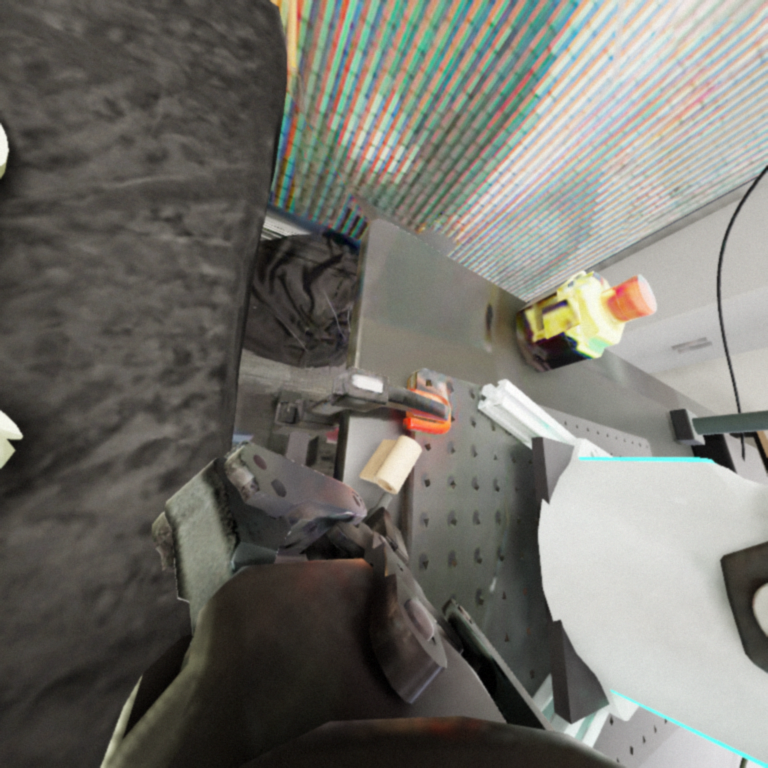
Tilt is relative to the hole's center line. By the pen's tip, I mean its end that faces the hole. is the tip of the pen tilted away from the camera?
yes
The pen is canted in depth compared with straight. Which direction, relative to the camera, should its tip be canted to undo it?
Toward the camera
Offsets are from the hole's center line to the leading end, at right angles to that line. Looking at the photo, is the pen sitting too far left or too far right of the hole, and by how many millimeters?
Too far right, 4.4 mm
